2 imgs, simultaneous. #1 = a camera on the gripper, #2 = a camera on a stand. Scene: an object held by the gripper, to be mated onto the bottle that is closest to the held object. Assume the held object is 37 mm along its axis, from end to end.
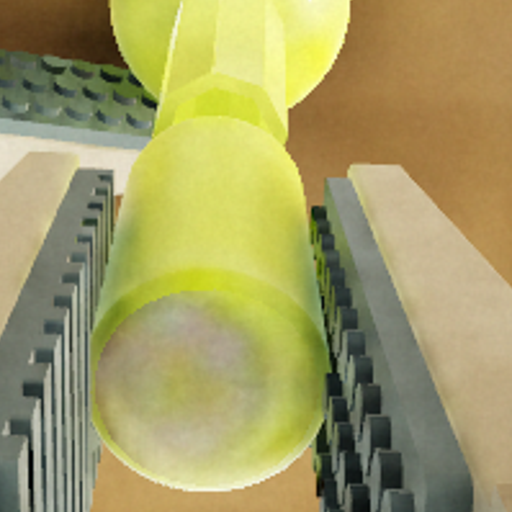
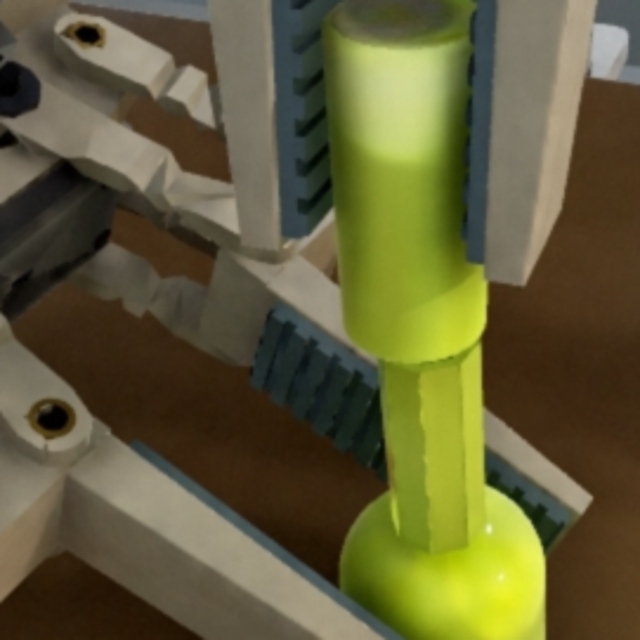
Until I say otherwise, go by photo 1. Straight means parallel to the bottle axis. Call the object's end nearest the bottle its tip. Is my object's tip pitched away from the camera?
Yes.
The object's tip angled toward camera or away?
away
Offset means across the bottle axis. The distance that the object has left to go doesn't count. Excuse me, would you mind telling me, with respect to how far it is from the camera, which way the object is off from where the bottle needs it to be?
Too far from the camera
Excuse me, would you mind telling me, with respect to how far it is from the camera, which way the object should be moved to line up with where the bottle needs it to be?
Nearer the camera
